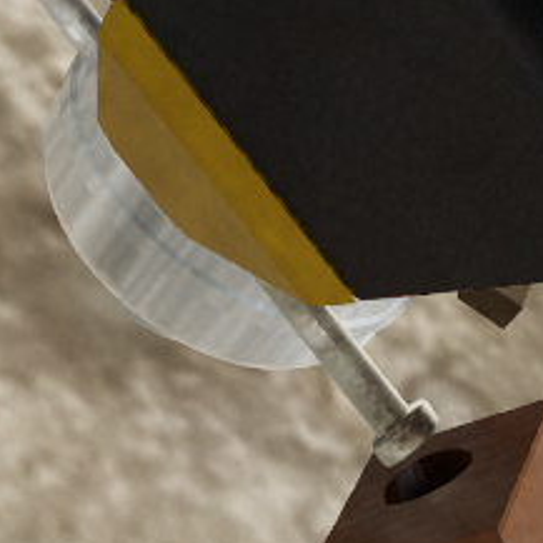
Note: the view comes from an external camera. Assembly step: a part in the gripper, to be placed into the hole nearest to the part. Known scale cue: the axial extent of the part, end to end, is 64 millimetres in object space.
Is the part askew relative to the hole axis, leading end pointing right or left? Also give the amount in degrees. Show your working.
Leading end at (414, 441)
50 mm back along its center line: (123, 74)
If it were straight, that would be at (226, 19)
The difference has a component of 117.4 px left
At about 9.68 px/mm, that's 117.4 / 9.68 = 12.1 mm
Its tail end leans asin(12.1 / 50) = 14° that way, so its leading end points right
Answer: right, 14 degrees
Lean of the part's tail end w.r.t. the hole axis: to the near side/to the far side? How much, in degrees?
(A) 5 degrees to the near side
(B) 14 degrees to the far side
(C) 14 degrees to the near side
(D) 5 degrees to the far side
D
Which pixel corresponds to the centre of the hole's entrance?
(428, 474)
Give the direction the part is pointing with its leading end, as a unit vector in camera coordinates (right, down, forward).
[0.59, 0.77, 0.27]
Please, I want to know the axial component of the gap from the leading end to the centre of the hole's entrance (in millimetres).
4.1 mm
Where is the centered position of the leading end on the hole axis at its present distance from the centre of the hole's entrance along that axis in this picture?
(413, 442)
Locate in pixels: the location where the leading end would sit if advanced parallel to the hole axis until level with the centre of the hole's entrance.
(429, 474)
